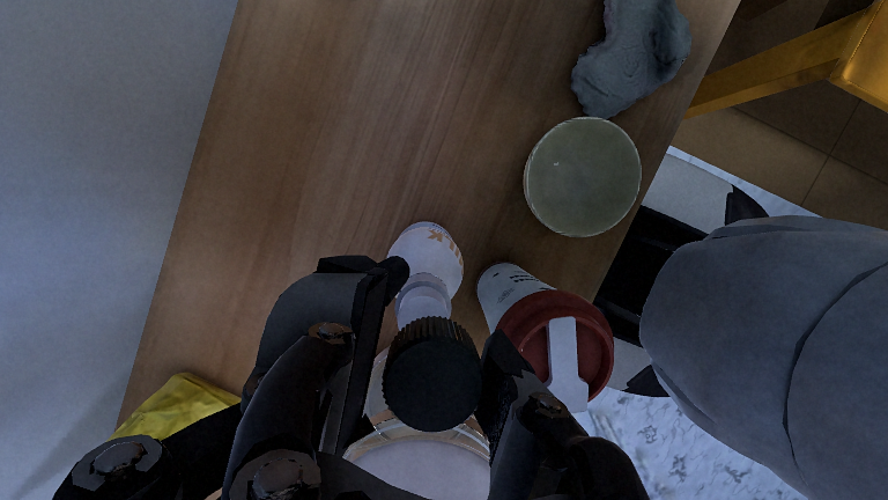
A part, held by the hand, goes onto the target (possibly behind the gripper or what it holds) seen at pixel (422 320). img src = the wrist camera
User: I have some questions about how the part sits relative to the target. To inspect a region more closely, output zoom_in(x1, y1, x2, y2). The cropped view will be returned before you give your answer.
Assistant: zoom_in(350, 260, 540, 450)
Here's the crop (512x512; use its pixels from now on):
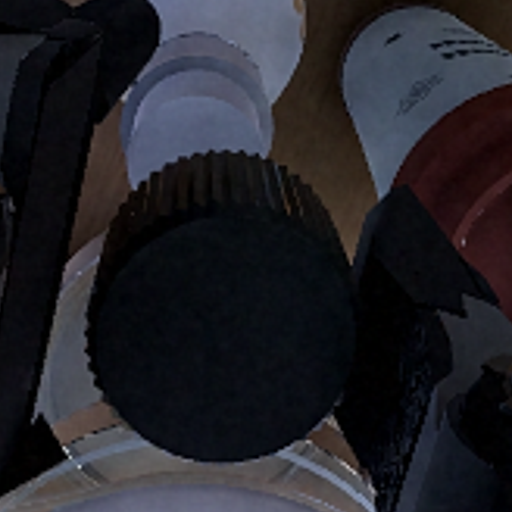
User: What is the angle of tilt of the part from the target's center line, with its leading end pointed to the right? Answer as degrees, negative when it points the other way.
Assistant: -1
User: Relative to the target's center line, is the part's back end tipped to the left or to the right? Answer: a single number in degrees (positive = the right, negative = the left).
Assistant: 1
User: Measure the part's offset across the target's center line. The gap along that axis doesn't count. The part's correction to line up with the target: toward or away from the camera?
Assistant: Away
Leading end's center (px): (222, 264)
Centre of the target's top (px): (195, 162)
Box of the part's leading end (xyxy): [101, 148, 340, 377]
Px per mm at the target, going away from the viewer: 5.0
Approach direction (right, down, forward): [-0.05, -0.17, 0.98]
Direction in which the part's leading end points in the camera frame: [-0.06, -0.11, 0.99]
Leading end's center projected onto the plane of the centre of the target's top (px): (217, 130)
